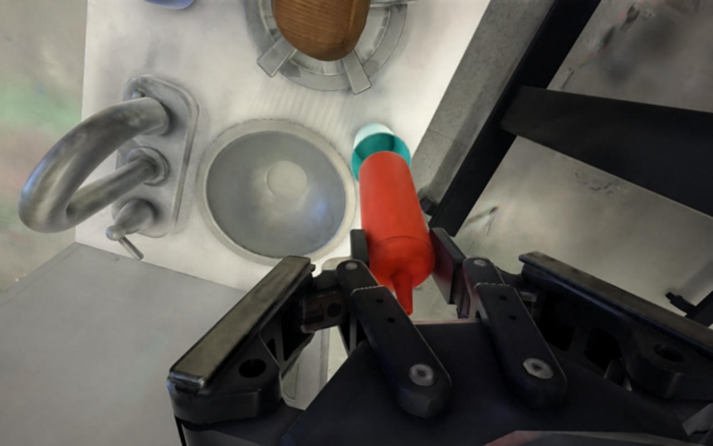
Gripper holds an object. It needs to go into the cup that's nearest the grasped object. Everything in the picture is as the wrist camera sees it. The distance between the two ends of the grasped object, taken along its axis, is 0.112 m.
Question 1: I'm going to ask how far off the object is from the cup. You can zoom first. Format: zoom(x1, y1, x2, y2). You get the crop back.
zoom(210, 70, 500, 360)
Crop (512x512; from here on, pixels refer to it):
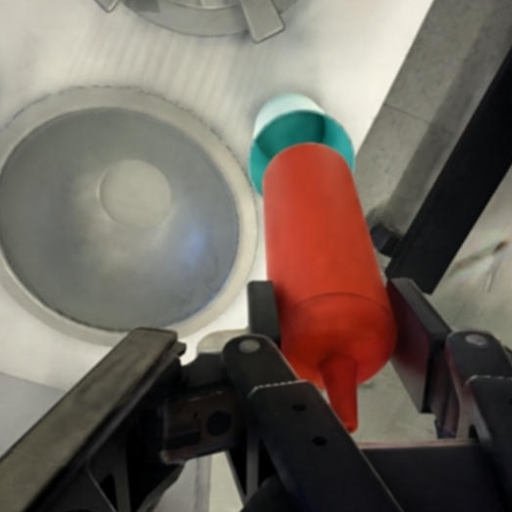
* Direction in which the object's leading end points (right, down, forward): [-0.02, -0.63, 0.77]
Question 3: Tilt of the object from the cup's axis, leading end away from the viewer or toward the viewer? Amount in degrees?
Toward, 12 deg
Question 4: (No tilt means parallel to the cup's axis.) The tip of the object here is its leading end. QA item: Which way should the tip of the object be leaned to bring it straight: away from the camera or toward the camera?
The tip should be leaned 12° away from the camera.
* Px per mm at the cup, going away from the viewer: 2.1
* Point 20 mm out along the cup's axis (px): [306, 178]
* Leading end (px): [306, 181]
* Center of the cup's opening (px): [301, 164]
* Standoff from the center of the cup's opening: 42.2 mm
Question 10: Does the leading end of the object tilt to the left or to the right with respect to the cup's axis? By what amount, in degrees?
Right, 5 deg
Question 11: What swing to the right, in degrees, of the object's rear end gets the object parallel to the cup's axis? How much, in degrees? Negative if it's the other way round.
5
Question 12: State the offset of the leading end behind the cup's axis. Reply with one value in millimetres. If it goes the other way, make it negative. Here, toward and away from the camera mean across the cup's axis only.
-6.2
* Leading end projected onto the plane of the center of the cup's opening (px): [296, 151]
